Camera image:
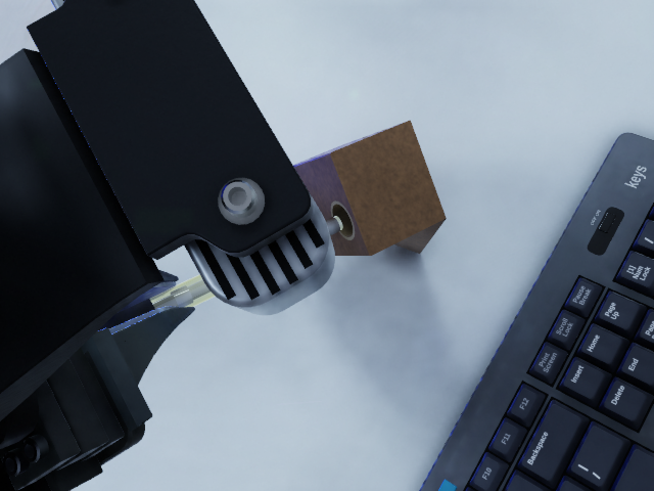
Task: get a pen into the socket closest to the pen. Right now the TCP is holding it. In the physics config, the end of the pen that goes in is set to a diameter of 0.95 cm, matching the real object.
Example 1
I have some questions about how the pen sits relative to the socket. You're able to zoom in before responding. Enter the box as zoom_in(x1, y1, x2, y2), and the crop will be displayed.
zoom_in(290, 150, 400, 260)
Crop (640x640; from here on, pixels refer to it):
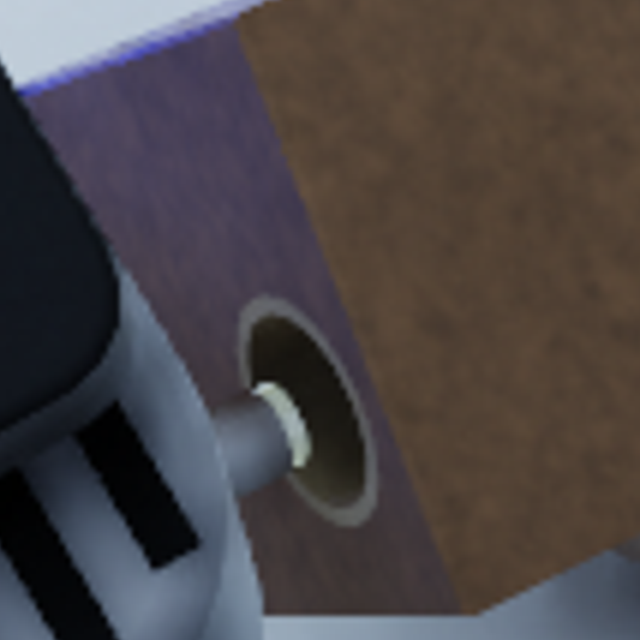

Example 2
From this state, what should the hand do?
It's lined up and straight, so slide it straight in.

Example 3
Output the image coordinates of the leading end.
(283, 424)

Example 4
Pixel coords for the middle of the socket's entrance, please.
(306, 411)

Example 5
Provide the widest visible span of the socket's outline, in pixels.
212 px

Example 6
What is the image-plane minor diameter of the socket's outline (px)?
89 px

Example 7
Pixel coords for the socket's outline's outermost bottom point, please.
(350, 508)

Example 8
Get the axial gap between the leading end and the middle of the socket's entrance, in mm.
2.1 mm

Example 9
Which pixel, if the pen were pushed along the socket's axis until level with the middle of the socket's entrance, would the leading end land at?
(308, 413)
